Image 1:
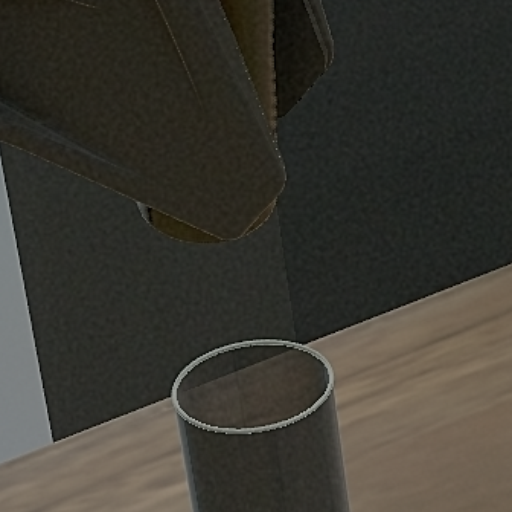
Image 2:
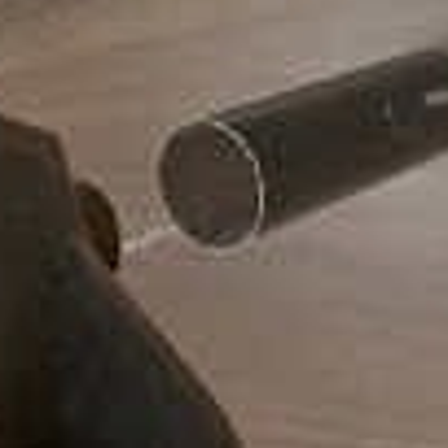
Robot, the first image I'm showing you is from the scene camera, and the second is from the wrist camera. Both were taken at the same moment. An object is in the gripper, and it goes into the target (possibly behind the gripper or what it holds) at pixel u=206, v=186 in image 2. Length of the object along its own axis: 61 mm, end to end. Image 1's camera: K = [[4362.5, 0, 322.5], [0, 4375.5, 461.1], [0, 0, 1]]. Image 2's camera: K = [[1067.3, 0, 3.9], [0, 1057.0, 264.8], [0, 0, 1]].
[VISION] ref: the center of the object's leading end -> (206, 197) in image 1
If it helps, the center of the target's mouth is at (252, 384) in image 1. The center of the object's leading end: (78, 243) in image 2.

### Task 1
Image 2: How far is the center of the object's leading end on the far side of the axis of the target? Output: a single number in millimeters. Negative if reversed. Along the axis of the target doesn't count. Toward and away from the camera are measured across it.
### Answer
-1.6
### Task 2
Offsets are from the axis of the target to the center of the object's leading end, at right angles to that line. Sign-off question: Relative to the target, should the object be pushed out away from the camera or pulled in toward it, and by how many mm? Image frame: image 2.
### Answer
Out away from the camera, 1.6 mm
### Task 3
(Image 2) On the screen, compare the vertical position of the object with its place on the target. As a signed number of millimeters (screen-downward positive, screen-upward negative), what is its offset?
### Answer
+1.0 mm
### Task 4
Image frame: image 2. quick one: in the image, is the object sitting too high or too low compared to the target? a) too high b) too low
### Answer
b
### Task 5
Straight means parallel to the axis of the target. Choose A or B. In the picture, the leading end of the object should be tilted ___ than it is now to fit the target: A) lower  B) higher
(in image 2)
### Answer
B
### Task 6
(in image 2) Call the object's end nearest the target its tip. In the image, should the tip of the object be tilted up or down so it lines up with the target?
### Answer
up
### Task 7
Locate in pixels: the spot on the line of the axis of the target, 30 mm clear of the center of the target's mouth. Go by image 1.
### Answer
(218, 161)
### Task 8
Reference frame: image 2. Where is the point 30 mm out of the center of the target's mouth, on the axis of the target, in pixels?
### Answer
(41, 248)
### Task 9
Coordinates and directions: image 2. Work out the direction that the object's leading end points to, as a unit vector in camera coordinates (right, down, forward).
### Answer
[0.80, -0.05, 0.59]
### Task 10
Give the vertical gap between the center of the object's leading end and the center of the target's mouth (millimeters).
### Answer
25.8
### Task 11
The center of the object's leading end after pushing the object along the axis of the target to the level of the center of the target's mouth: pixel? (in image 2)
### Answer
(217, 190)
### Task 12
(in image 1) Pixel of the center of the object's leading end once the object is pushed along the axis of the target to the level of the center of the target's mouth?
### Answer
(236, 387)
